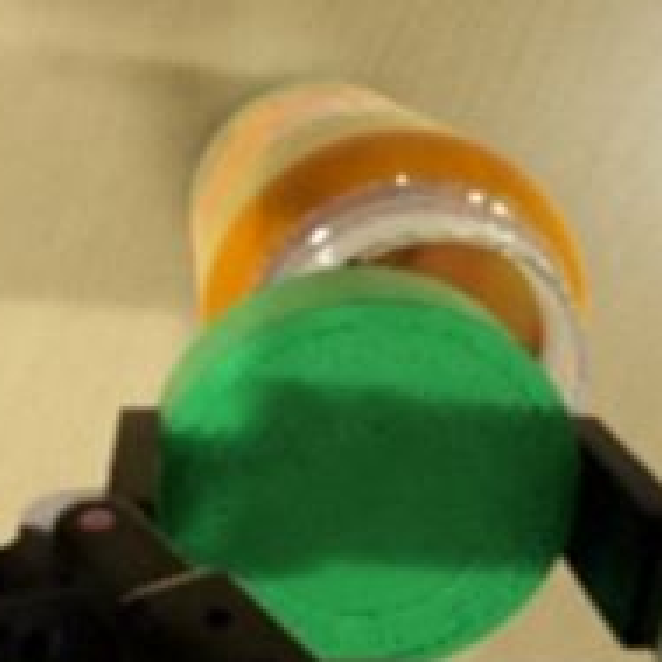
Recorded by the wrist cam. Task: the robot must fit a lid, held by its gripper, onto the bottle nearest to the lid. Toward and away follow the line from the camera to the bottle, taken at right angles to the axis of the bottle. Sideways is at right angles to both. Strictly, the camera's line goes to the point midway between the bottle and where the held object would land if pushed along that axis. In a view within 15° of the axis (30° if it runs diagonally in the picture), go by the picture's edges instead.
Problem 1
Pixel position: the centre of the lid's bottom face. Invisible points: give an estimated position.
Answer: (345, 455)
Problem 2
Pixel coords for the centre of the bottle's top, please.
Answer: (430, 386)
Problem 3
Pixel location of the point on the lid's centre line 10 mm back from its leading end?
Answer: (355, 482)
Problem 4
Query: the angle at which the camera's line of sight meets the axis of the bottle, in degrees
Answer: 27
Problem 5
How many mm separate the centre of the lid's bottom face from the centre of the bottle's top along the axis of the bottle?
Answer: 18.3 mm
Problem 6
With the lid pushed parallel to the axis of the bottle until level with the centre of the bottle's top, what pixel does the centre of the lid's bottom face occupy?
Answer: (329, 414)
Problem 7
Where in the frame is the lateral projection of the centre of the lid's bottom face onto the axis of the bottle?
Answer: (456, 425)
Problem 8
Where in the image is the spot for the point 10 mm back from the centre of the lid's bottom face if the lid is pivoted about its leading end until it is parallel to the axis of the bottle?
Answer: (355, 481)
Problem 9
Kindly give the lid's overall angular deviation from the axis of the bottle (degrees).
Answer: 1
